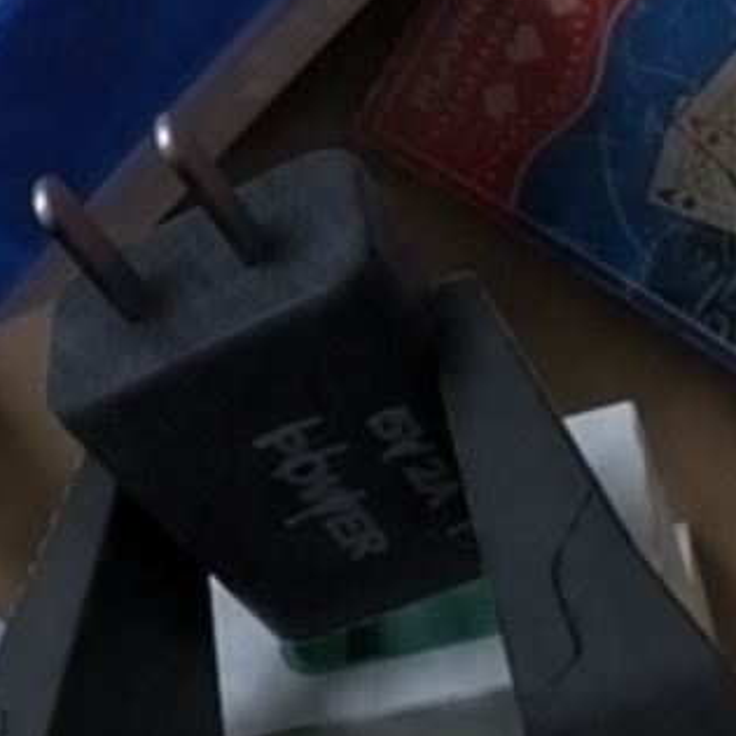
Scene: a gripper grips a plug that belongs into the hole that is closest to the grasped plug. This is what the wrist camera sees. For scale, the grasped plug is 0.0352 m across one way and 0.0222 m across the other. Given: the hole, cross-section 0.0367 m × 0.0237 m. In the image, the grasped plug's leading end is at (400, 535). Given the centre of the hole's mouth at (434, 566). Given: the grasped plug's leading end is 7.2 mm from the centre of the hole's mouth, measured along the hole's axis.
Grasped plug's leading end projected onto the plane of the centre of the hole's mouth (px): (421, 575)
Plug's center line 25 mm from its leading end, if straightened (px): (315, 377)

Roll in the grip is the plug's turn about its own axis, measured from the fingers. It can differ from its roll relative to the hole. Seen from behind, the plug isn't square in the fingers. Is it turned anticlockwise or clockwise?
anticlockwise

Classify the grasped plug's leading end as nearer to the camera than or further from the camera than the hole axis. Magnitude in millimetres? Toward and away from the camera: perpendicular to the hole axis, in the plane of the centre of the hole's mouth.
0 mm

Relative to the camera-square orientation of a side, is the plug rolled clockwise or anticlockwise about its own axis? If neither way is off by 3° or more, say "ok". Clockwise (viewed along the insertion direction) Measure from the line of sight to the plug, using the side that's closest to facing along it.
Clockwise

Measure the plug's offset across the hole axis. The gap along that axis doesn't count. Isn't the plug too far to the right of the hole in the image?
No

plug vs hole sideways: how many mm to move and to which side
2 mm, right

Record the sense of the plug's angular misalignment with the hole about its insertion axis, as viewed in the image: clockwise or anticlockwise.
anticlockwise

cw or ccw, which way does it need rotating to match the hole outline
cw

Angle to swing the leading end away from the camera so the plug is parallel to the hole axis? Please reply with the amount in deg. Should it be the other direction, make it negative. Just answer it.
-6.1

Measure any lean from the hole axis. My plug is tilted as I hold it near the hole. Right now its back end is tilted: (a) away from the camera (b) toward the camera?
b

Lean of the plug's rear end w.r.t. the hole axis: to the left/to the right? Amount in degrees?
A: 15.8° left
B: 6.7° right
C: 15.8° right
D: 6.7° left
D
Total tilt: 9.0°
